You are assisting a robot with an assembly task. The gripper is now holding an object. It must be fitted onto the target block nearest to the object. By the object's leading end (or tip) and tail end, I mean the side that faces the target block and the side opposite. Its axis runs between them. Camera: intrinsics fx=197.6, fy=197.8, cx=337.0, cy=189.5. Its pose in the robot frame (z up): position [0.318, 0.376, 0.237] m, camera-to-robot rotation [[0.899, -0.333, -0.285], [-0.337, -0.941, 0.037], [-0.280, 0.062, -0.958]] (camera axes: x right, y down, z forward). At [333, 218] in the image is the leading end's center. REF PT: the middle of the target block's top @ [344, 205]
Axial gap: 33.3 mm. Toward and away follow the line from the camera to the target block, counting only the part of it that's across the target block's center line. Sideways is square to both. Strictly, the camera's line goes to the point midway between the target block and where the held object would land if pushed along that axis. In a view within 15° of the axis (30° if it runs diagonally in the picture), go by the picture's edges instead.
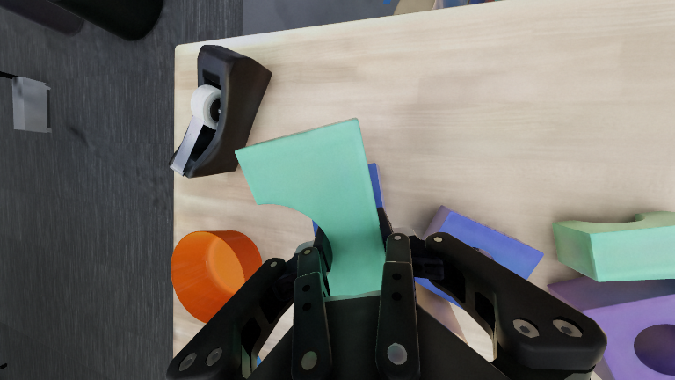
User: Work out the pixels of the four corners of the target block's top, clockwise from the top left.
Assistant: [304, 175], [376, 161], [388, 239], [315, 244]
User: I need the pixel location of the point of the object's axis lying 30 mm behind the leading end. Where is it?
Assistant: [329, 239]
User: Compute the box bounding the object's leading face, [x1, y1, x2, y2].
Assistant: [260, 116, 390, 289]
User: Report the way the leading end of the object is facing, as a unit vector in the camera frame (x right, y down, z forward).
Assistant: [0.07, -0.36, 0.93]
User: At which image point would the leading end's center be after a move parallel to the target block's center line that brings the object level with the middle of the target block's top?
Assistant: [342, 212]
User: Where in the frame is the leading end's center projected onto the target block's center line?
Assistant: [334, 211]
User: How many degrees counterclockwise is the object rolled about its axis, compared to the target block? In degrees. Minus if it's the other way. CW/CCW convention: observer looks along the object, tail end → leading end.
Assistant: +1
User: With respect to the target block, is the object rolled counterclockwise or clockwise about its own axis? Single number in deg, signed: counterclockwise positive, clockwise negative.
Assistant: +1
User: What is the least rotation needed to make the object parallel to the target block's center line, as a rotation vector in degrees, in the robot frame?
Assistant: [-21, -5, 0]
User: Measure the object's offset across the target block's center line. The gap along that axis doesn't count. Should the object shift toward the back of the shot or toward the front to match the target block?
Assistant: Toward the front
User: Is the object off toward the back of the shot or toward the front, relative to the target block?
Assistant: Toward the back
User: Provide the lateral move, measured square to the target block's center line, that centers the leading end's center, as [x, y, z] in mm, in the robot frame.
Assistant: [3.5, 6.0, 0.0]
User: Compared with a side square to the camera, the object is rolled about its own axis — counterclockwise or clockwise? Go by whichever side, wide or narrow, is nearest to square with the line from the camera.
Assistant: Counterclockwise
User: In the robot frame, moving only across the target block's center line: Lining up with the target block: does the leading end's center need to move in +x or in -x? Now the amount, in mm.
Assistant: +x, 3.5 mm
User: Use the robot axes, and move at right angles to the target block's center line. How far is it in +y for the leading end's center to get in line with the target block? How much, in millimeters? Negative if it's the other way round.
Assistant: +6.0
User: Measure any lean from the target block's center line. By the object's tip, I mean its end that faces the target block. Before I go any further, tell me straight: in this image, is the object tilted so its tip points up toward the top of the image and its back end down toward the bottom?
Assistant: Yes
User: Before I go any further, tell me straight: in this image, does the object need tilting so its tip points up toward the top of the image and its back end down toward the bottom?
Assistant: No
